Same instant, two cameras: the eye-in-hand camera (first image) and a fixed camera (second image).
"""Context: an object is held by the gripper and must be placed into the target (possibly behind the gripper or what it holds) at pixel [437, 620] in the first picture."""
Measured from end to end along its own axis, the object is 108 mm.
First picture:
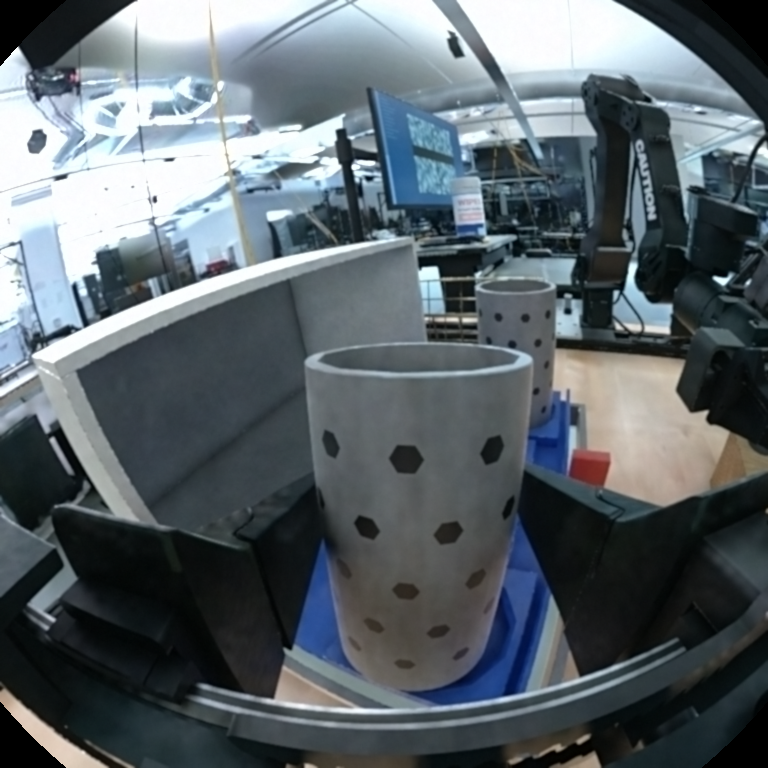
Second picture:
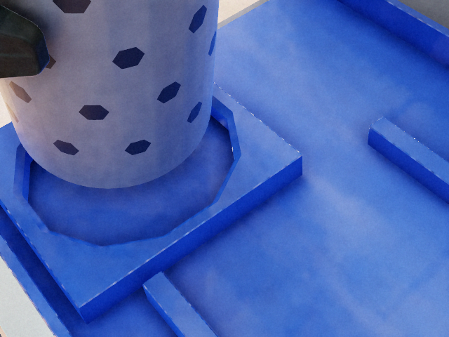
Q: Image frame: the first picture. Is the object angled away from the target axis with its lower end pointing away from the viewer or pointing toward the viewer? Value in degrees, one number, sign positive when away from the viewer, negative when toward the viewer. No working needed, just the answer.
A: -13
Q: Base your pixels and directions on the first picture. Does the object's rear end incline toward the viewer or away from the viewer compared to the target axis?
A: away
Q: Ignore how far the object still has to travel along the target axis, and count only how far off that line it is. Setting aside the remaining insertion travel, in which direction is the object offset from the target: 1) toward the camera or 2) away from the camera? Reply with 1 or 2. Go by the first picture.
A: 1
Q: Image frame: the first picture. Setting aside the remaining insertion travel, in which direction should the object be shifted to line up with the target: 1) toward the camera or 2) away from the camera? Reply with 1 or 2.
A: 2
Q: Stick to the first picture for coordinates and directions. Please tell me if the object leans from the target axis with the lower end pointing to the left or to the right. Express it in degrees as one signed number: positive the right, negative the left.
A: -8
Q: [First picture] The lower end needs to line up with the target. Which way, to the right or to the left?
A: right
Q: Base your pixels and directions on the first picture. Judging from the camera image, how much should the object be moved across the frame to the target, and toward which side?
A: 10 mm toward the right
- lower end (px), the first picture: (414, 630)
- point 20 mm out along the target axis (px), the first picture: (435, 600)
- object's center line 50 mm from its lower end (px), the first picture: (417, 539)
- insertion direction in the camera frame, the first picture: [0.15, 0.89, 0.43]
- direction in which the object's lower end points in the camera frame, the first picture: [0.03, 0.98, 0.22]
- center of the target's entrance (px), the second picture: (125, 151)
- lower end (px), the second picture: (113, 101)
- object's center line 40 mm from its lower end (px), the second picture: (99, 8)
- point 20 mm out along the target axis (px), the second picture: (110, 102)
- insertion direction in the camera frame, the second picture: [0.10, 0.65, 0.76]
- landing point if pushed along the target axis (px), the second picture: (119, 122)
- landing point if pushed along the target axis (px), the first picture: (416, 638)
